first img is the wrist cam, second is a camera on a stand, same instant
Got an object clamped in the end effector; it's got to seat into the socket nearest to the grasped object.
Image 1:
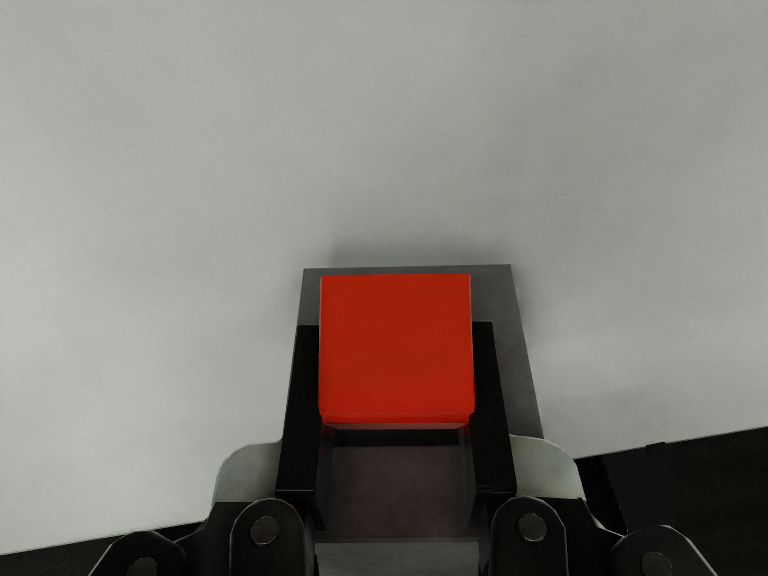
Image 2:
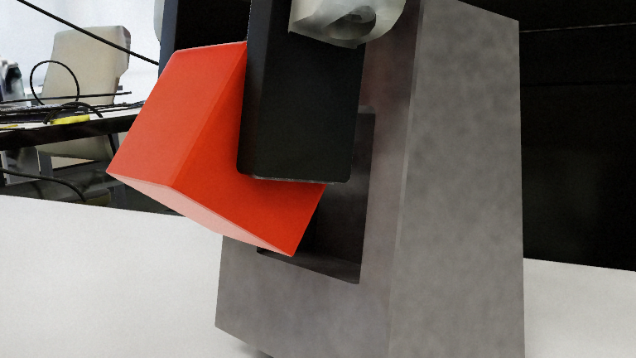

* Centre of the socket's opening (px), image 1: (395,380)
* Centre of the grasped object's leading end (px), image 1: (396,367)
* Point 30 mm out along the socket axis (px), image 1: (392,305)
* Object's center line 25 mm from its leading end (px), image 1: (396,349)
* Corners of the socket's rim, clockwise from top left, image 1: (328,326), (461,323), (474,445), (318,447)
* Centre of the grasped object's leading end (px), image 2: (282,182)
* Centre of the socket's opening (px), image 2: (310,186)
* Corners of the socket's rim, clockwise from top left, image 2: (270,103), (377,105), (359,286), (256,252)
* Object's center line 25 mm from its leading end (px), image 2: (189,120)
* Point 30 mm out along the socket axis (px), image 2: (185,180)
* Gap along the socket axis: 7.2 mm
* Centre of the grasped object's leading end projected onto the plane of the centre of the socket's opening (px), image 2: (310,183)
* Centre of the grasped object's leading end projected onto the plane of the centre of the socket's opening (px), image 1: (396,383)
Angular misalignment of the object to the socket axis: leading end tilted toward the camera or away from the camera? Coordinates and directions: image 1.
Away
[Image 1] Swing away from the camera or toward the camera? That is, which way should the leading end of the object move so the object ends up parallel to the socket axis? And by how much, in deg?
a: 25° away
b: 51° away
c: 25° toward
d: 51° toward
c
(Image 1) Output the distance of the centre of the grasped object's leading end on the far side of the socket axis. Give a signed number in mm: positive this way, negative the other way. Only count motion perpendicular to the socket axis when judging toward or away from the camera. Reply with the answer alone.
-0.6
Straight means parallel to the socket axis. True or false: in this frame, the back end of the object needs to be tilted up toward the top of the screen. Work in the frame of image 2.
False
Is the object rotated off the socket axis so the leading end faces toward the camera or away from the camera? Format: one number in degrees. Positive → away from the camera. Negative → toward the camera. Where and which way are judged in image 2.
1
